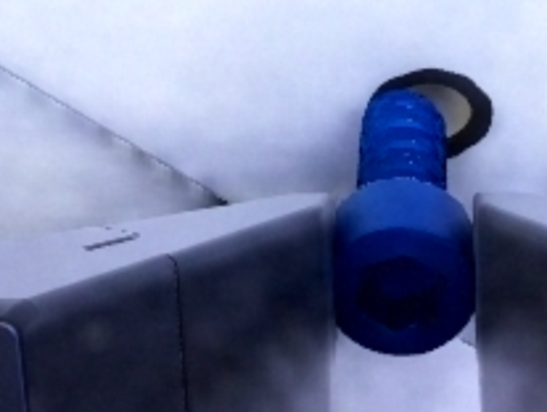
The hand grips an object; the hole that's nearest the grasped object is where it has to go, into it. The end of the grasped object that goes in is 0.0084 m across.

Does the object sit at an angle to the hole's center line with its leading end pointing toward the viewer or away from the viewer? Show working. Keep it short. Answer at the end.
Leading end at [403, 126]
20 mm back along its center line: [404, 233]
If it were straight, that would be at [405, 283]
The difference has a component of 43.0 px toward the viewer
At about 7.66 px/mm, that's 43.0 / 7.66 = 5.6 mm
Its rear end leans asin(5.6 / 20) = 16° that way, so its leading end points away from the viewer
So: Away
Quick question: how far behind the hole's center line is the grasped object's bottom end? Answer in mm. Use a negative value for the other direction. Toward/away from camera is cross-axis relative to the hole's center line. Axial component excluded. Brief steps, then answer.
Leading end at [403, 126], hole at [428, 116]
Gap along the axis ≈ 3.8 mm
Pushed straight in, it lands at [403, 99]
Its miss has a component of 16.9 px toward the viewer
Scale that way ≈ 7.26 px/mm
Offset = 16.9 / 7.26 = 2.3 mm
So: -2.3
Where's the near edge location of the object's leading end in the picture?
[402, 88]
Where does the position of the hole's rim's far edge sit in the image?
[428, 147]
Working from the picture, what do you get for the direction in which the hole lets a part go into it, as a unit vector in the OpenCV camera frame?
[0.03, -0.64, 0.77]
